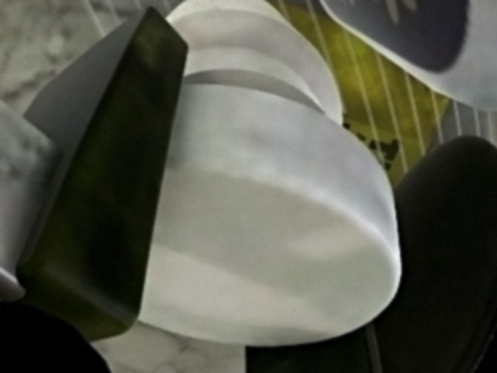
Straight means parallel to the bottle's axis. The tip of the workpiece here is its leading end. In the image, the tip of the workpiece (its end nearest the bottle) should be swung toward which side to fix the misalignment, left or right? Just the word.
left
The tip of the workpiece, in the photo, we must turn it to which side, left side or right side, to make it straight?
left
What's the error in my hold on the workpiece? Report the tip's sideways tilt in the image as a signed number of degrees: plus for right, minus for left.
10°
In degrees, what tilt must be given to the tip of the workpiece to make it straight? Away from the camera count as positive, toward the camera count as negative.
+20°
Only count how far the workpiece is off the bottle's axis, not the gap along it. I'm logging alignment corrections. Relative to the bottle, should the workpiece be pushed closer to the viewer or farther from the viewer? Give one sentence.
It should be pushed farther from the viewer.
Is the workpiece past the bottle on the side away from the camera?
No
